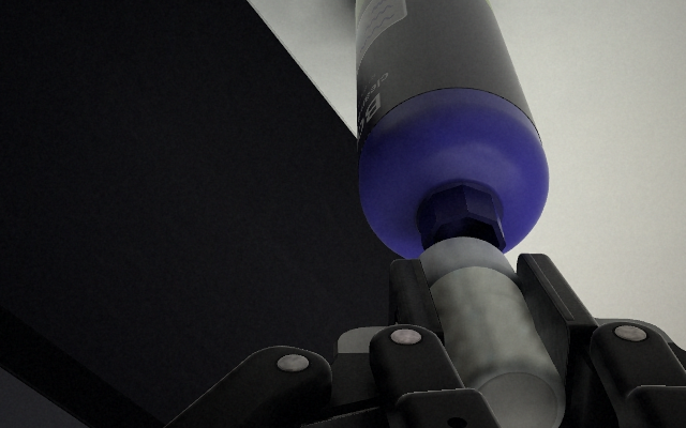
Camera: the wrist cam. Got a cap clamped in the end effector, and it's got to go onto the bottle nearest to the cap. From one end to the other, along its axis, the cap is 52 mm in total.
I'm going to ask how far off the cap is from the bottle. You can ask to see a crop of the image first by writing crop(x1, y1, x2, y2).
crop(290, 128, 590, 428)
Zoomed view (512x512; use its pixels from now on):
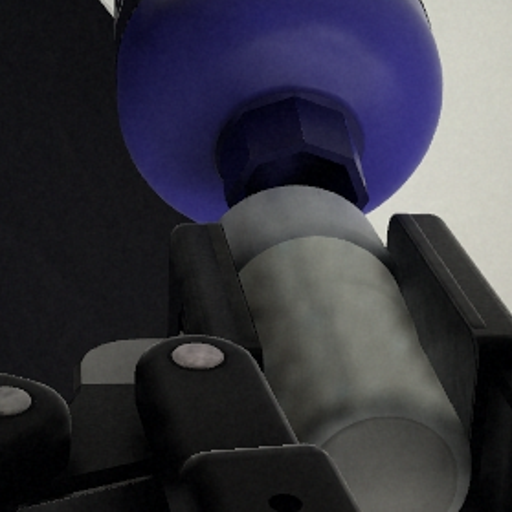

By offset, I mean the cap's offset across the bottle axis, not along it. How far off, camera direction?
3.5 mm too far from the camera.

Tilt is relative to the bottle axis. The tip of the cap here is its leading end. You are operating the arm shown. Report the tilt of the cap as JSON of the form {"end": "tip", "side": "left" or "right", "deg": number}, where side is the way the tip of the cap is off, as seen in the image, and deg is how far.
{"end": "tip", "side": "left", "deg": 6}

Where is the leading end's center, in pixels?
(289, 271)

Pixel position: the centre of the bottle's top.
(297, 198)

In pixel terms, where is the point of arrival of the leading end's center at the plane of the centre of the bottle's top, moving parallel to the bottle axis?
(280, 220)

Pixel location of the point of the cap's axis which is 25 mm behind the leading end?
(326, 358)

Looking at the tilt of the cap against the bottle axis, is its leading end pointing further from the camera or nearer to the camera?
further

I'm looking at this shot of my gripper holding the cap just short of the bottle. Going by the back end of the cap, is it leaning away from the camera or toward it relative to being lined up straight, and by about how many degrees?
Toward the camera, 18°

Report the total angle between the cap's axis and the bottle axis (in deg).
19
